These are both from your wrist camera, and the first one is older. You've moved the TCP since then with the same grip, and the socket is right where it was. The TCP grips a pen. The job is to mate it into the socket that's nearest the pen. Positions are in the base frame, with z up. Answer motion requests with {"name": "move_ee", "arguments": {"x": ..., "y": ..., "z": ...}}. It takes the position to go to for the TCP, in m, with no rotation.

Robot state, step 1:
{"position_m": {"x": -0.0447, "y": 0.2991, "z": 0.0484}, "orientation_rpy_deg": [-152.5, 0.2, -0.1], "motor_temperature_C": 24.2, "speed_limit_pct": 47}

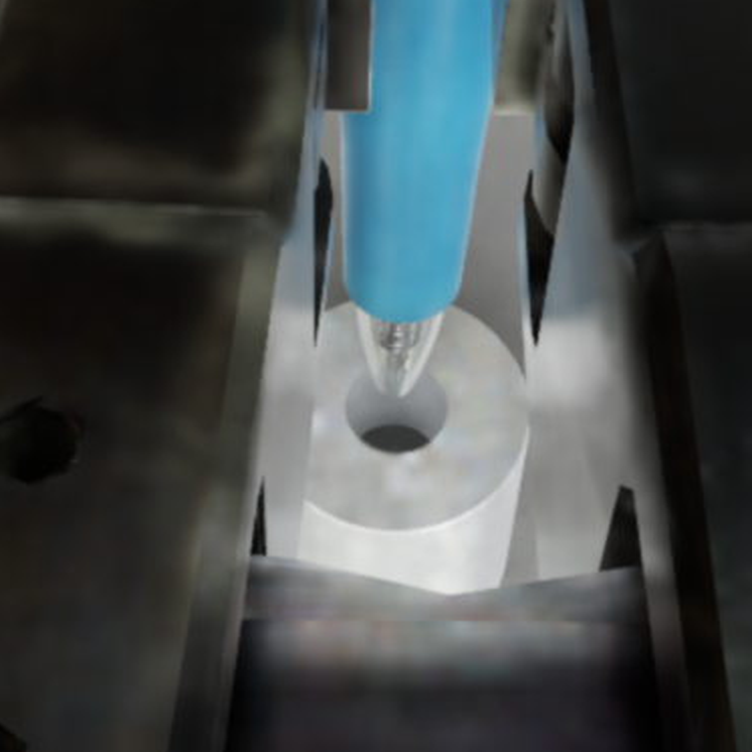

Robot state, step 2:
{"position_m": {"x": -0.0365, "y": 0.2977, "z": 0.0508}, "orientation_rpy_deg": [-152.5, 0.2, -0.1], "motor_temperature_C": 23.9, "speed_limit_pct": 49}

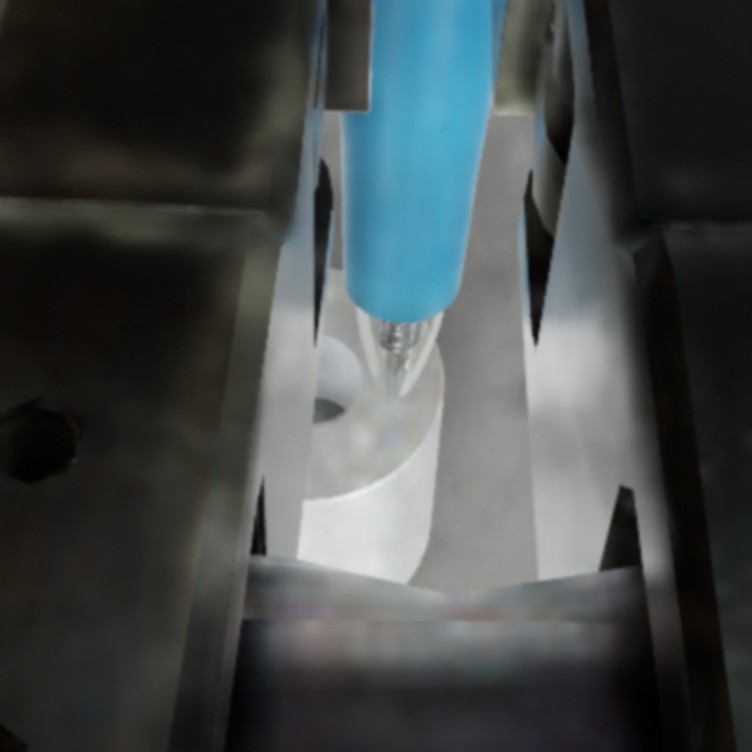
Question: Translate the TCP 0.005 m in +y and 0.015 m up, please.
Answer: {"name": "move_ee", "arguments": {"x": -0.0365, "y": 0.3027, "z": 0.0658}}
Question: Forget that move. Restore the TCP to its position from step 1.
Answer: {"name": "move_ee", "arguments": {"x": -0.0447, "y": 0.2991, "z": 0.0484}}
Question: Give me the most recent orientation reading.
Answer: [-152.5, 0.2, -0.1]
